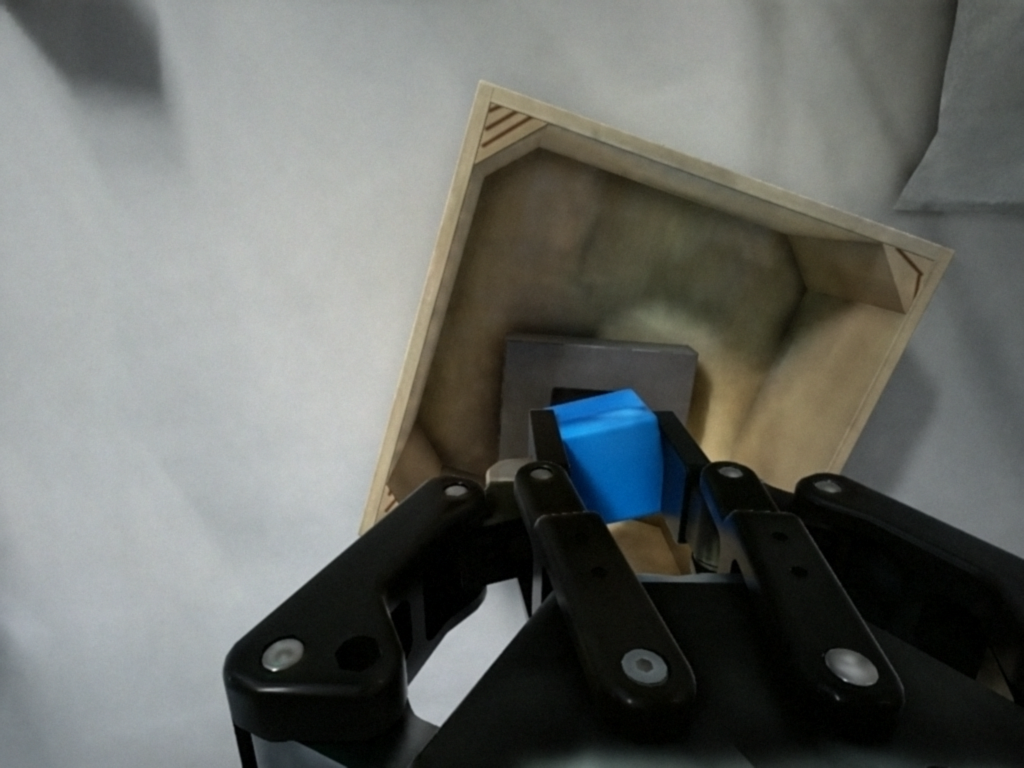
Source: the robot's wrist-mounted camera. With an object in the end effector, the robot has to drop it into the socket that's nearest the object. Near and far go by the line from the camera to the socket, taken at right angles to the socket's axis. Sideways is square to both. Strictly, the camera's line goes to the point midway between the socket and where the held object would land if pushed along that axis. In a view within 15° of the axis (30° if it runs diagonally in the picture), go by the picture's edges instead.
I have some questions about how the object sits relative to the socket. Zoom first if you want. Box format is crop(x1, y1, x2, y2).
crop(490, 330, 720, 560)
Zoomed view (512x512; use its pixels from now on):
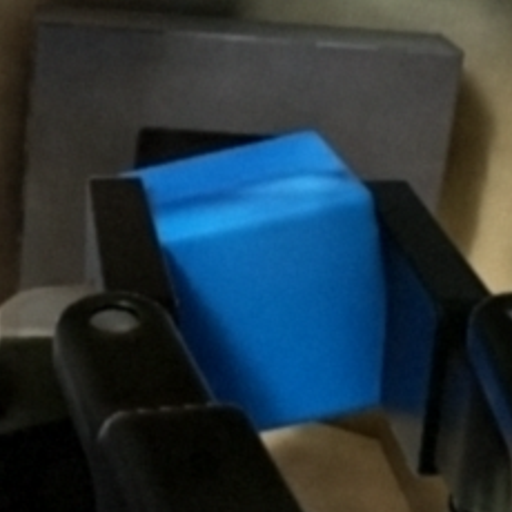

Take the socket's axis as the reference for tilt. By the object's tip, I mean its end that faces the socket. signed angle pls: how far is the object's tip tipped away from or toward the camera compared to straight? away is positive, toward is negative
+2°

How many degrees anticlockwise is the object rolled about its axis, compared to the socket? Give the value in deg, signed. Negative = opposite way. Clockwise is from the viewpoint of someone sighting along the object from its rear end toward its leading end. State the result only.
+17

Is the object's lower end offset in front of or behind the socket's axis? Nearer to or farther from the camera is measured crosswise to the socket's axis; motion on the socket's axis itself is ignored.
in front

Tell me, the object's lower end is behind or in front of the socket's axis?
in front

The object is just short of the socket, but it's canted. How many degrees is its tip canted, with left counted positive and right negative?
+2°

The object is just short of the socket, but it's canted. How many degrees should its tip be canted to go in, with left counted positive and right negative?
-2°
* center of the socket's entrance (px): (221, 215)
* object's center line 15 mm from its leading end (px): (249, 283)
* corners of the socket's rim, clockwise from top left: (137, 125), (324, 139), (301, 301), (121, 288)
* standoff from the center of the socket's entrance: 31 mm
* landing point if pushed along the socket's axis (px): (205, 172)
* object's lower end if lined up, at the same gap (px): (248, 292)
